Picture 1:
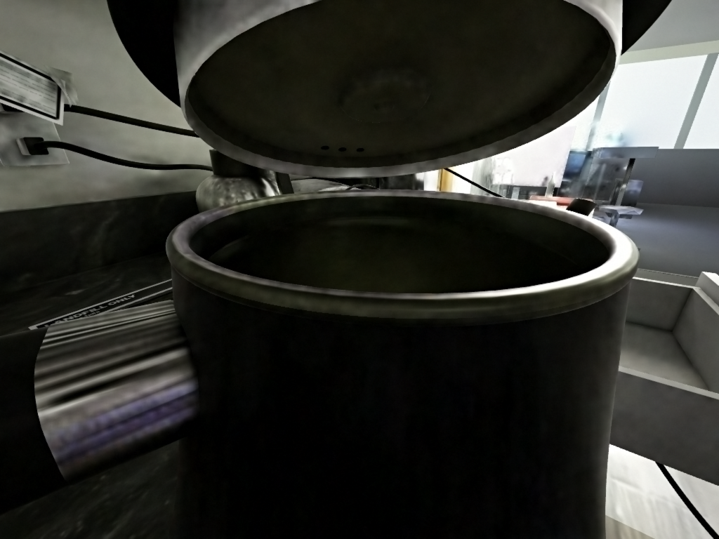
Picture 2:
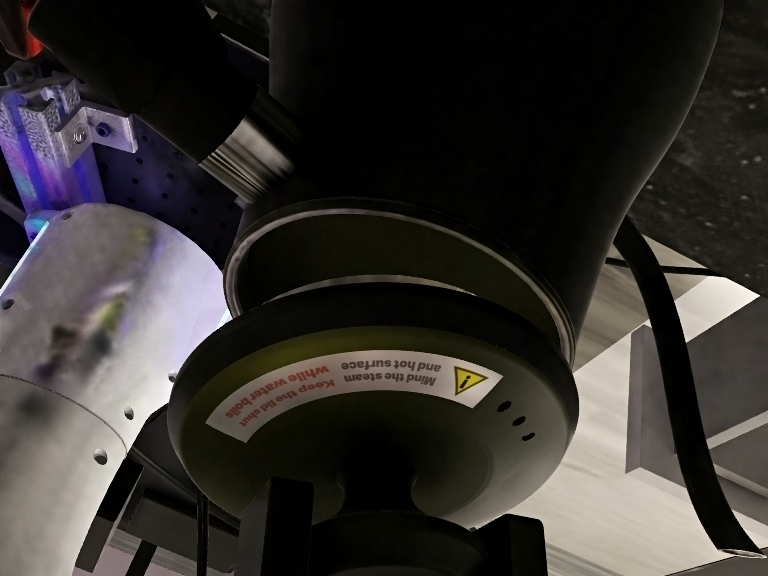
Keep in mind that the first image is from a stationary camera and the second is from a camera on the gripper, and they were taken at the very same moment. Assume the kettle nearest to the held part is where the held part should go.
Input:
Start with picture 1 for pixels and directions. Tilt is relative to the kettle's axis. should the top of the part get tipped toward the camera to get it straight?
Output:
yes

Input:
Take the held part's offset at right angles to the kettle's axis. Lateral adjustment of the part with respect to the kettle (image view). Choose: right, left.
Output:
Right

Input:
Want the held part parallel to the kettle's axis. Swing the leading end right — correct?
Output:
No
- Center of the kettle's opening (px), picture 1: (387, 212)
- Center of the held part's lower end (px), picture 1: (385, 137)
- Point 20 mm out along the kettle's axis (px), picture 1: (391, 106)
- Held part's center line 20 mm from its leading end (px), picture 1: (380, 29)
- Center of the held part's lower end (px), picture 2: (373, 389)
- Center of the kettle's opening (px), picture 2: (390, 337)
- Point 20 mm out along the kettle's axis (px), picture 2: (367, 412)
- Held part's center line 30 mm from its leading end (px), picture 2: (378, 519)
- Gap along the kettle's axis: 15 mm
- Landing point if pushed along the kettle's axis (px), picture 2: (390, 335)
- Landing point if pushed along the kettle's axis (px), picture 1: (383, 212)

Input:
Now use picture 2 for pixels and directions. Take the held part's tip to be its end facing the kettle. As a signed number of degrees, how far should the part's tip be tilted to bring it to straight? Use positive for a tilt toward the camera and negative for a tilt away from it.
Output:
+8.9°

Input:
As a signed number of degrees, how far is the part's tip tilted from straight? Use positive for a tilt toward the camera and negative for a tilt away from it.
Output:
-8.9°
